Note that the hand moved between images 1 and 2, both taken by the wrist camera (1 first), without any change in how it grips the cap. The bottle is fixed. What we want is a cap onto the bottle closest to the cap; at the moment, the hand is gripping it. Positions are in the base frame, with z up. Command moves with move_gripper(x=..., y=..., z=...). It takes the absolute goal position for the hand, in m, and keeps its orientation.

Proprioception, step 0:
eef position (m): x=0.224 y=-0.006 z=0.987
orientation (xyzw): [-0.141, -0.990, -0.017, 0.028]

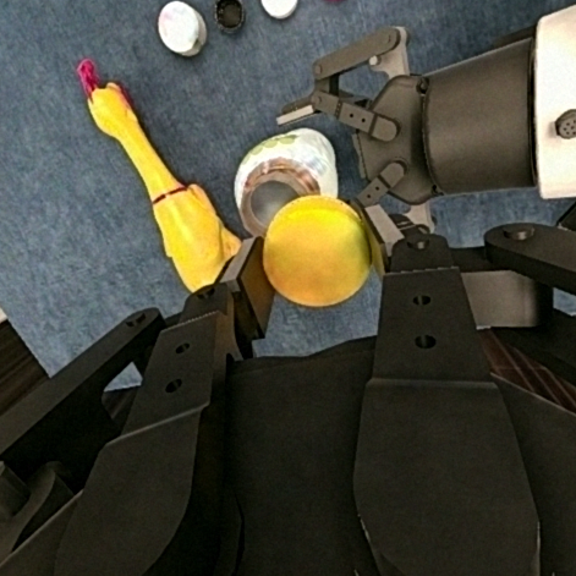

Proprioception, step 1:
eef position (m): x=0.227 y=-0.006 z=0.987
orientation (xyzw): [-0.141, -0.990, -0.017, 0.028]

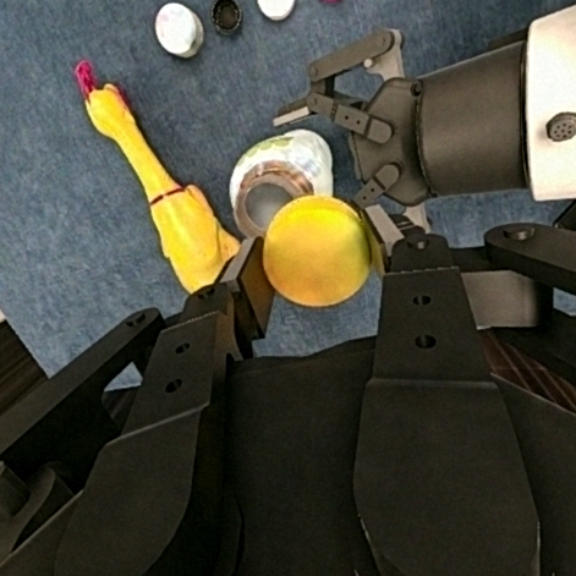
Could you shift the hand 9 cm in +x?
move_gripper(x=0.317, y=-0.006, z=0.987)
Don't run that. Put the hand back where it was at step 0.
move_gripper(x=0.224, y=-0.006, z=0.987)
